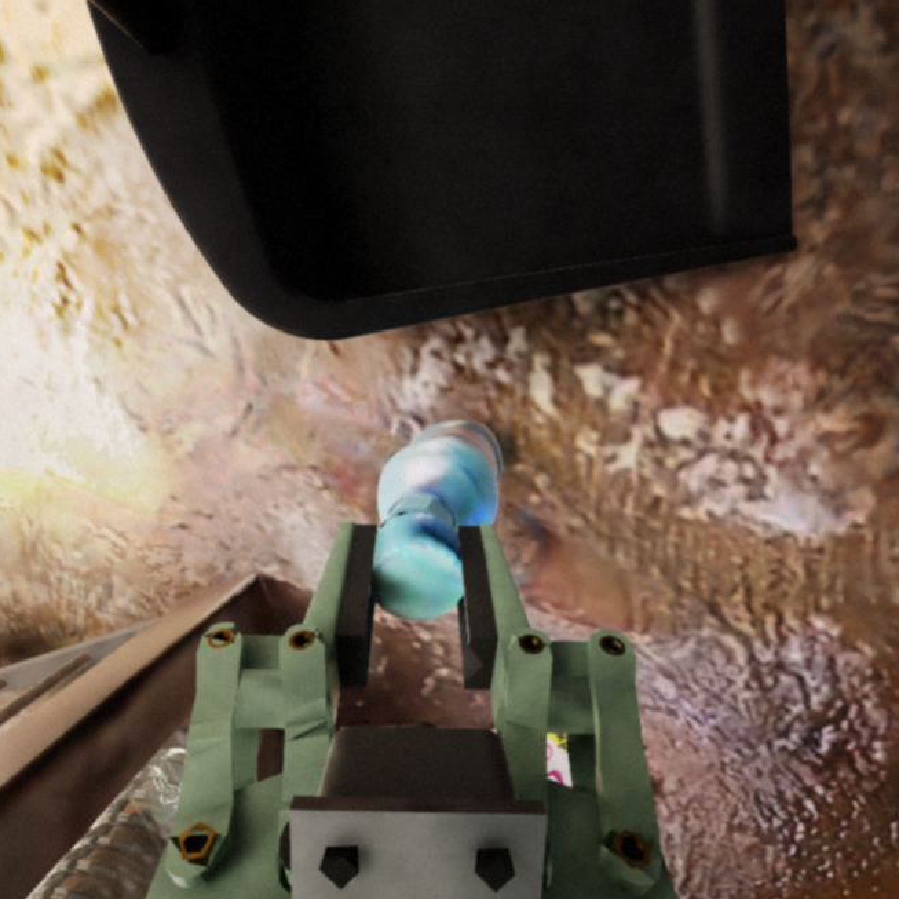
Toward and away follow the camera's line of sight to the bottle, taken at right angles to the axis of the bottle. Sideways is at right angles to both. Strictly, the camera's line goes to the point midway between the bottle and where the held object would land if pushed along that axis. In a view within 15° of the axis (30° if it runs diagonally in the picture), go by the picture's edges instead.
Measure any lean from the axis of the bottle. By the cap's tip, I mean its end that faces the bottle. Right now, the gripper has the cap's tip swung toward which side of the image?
Left
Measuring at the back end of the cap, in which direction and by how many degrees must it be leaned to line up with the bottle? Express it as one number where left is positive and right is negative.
+14°
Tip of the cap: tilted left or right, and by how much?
Left by 14°
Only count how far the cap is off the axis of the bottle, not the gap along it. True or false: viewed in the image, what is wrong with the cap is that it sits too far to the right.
True
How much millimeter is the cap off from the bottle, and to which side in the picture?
2.7 mm to the right
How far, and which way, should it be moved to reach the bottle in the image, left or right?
2.7 mm left
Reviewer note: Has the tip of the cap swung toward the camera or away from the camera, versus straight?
The tip has swung 10° toward the camera.
